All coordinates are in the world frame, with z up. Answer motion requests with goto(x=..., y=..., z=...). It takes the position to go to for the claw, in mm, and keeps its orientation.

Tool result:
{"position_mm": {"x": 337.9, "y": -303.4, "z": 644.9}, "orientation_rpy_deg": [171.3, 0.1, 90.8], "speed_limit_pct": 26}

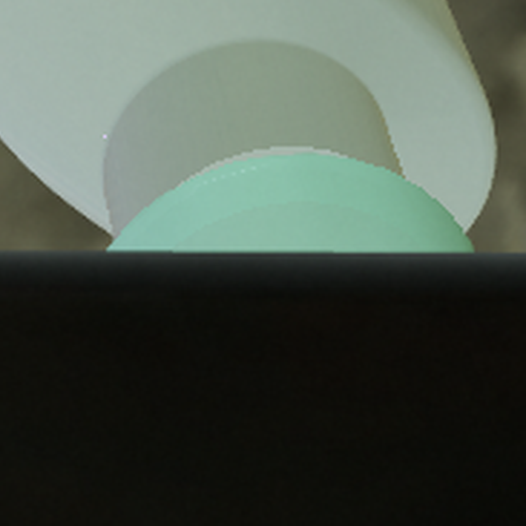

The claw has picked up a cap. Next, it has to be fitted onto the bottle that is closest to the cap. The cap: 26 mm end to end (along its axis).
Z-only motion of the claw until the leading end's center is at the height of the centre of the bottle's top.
goto(x=337.9, y=-303.4, z=635.7)
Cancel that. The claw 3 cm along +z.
goto(x=337.9, y=-303.4, z=674.9)
